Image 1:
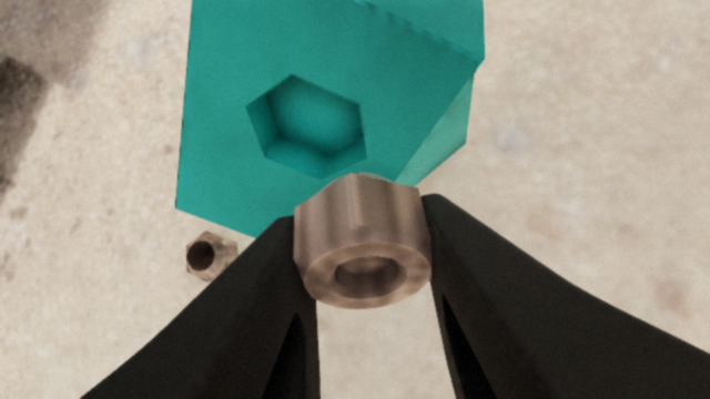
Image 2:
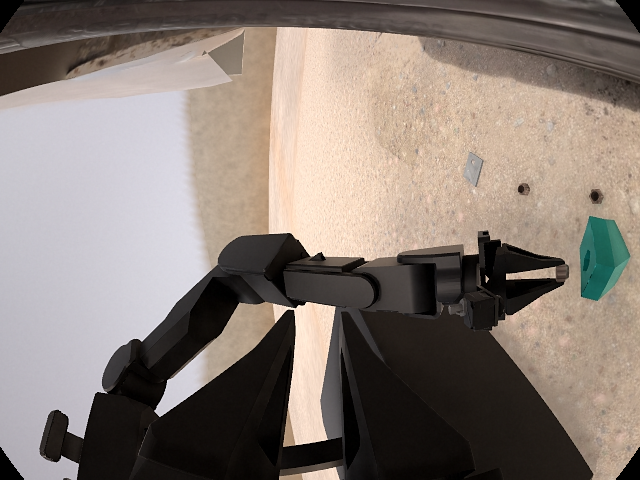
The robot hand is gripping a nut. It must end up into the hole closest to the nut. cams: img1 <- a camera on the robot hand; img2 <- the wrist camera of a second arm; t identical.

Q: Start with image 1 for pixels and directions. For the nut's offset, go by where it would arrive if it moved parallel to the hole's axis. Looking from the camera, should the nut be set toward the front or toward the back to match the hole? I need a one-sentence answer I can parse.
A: It should be set toward the back.

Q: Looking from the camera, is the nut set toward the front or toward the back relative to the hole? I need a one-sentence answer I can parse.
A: It is set toward the front.
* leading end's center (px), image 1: (358, 199)
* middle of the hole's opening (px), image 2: (586, 261)

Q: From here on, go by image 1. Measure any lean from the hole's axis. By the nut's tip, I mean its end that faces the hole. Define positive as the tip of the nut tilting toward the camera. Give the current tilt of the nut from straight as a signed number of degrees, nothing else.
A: -5

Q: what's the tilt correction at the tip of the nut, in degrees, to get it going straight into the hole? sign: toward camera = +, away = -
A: +5°
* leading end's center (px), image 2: (568, 271)

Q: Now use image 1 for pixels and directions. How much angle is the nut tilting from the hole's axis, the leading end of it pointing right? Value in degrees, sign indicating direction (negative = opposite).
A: -14

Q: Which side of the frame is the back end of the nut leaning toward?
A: Right
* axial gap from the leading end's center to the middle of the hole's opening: 2.01 cm
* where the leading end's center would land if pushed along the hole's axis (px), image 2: (583, 275)

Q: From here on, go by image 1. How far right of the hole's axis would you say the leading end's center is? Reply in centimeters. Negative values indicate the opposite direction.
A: 1.29

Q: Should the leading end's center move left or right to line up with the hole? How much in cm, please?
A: left, 1.29 cm
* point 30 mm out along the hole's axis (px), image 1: (261, 248)
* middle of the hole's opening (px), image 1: (307, 133)
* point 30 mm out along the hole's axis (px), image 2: (563, 256)
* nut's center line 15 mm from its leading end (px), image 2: (556, 272)
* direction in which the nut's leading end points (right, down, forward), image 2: [0.68, -0.07, -0.73]
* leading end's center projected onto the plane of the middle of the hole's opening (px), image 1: (376, 125)
